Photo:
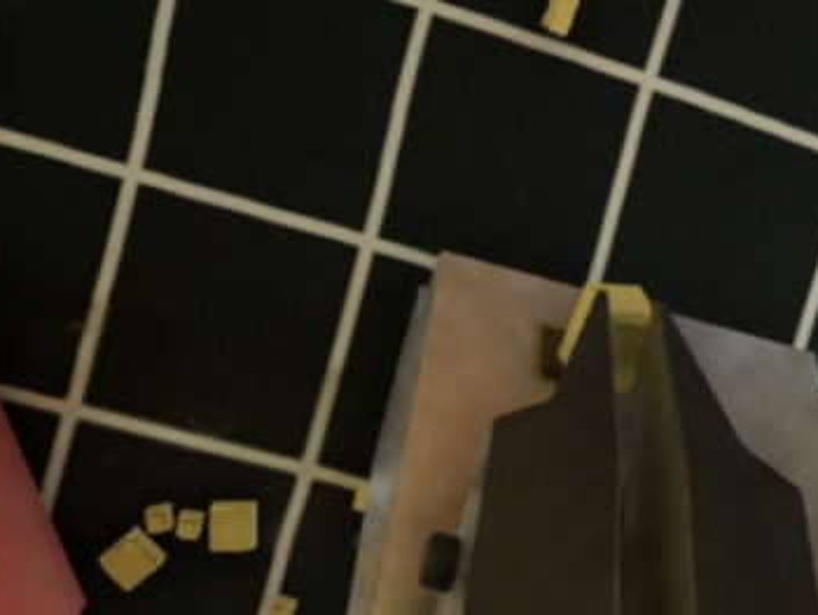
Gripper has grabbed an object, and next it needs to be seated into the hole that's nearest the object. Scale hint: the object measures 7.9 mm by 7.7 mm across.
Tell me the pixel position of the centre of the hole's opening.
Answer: (576, 359)
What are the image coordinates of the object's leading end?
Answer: (594, 373)
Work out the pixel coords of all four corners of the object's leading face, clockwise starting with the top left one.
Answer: (557, 353), (608, 354), (631, 394), (578, 394)
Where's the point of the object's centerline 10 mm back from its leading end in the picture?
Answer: (620, 313)
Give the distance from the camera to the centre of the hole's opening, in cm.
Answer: 14.2 cm
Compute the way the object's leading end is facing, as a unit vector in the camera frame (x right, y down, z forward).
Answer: [-0.32, 0.83, 0.47]
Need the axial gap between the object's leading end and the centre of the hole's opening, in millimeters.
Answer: 1
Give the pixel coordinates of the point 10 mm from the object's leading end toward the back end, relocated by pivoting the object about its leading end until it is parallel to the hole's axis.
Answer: (620, 317)
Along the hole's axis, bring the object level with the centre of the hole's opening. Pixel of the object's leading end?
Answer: (590, 381)
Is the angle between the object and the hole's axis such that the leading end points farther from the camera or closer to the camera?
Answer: closer
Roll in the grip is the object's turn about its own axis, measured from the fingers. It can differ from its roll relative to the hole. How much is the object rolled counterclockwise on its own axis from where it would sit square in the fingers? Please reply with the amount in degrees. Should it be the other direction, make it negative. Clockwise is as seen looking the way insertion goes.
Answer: 23
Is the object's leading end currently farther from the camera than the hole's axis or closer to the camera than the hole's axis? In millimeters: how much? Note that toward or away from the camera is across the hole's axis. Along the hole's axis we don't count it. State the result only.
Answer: 3 mm closer
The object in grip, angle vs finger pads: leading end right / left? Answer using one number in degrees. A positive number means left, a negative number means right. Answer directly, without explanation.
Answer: 2
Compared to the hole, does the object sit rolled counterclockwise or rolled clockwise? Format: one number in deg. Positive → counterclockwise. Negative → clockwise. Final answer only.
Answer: 21
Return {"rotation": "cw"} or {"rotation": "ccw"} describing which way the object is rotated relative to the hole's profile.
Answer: {"rotation": "ccw"}
